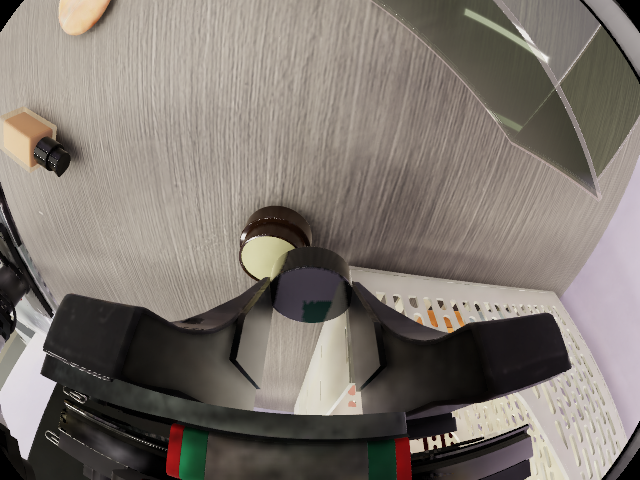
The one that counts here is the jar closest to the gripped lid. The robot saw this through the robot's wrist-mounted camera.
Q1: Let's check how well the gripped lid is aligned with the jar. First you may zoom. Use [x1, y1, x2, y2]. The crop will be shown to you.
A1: [200, 130, 420, 350]
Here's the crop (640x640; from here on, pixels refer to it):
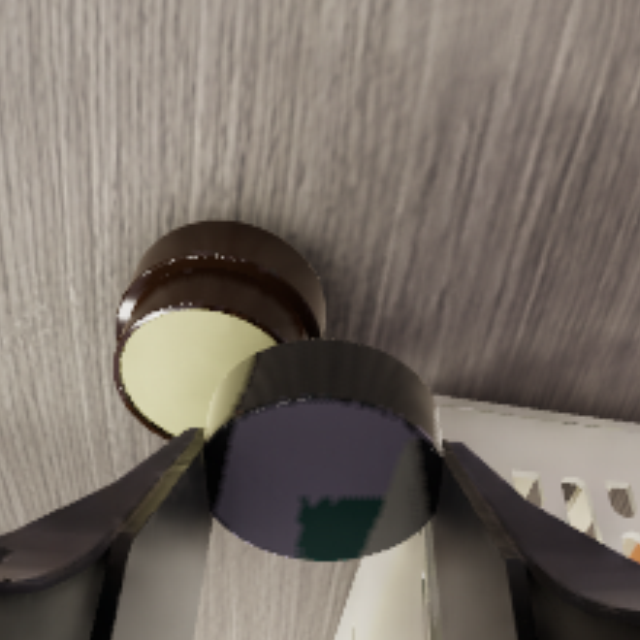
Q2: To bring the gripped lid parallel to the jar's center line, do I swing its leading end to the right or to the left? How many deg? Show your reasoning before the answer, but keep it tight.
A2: Leading end at (323, 429)
10 mm back along its center line: (321, 467)
If it were straight, that would be at (321, 466)
The difference has a component of 1.1 px to the right
At about 5.39 px/mm, that's 1.1 / 5.39 = 0.2 mm
Its tail end leans asin(0.2 / 10) = 1° that way, so its leading end points to the left
Answer: 1° right
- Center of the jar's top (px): (206, 385)
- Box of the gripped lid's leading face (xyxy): [209, 337, 439, 503]
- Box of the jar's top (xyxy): [111, 304, 304, 453]
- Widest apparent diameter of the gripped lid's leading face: 230 px
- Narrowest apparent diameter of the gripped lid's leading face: 164 px
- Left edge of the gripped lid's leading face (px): (208, 412)
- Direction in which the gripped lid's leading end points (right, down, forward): [0.00, -0.59, 0.81]
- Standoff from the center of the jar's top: 8.6 mm
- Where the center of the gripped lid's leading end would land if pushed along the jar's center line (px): (325, 400)
